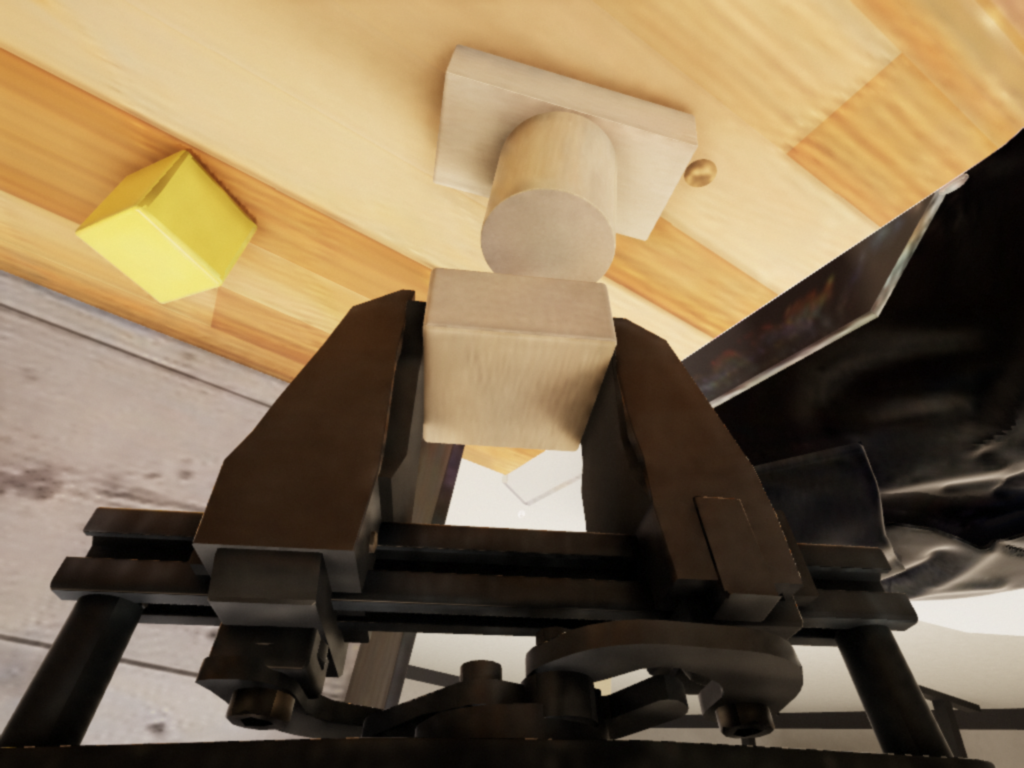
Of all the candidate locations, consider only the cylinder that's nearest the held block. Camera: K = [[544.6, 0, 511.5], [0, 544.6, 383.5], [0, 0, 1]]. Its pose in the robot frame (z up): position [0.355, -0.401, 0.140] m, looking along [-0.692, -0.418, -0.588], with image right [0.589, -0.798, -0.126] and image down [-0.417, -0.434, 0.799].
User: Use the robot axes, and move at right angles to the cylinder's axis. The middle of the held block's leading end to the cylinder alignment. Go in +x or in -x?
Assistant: +x
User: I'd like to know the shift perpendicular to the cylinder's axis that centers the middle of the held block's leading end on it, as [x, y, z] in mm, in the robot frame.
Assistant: [2.6, -3.7, 0.0]
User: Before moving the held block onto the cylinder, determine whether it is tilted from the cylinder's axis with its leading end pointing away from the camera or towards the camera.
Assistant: away
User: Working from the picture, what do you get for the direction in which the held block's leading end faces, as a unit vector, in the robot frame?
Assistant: [-0.15, 0.05, -0.99]
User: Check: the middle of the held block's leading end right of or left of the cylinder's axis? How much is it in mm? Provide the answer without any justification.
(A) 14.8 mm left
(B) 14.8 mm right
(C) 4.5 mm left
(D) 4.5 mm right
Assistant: C
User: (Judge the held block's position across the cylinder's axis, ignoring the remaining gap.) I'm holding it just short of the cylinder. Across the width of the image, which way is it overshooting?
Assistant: To the left.
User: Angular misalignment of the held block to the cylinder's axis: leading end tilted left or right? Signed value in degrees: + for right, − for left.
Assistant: -7
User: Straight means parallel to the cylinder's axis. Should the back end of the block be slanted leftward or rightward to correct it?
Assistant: It should be slanted leftward.
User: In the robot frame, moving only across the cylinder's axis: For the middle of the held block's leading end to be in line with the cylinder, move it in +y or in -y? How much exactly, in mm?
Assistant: -y, 3.7 mm
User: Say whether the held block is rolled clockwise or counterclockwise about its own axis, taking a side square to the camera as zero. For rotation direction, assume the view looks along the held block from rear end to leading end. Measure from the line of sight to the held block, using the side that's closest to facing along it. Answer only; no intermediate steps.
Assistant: clockwise
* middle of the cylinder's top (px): (546, 248)
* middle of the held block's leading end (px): (510, 338)
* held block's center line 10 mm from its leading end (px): (510, 378)
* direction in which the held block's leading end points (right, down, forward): [-0.01, -0.75, 0.66]
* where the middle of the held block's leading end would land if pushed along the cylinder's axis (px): (526, 246)
